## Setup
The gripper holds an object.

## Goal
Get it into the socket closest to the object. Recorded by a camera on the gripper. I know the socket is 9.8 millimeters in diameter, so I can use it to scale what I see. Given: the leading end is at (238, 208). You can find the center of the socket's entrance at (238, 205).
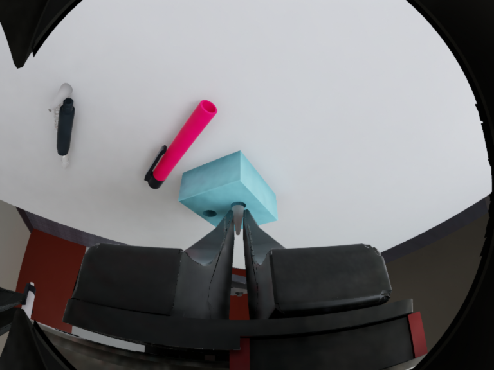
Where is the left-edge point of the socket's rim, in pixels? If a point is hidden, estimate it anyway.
(230, 205)
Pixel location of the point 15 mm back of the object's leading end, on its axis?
(238, 228)
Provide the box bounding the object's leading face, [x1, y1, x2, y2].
[232, 204, 244, 211]
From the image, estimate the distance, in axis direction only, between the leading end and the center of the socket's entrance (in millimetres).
2 mm
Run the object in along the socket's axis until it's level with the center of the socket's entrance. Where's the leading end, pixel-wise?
(238, 205)
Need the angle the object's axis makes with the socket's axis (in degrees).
3 deg
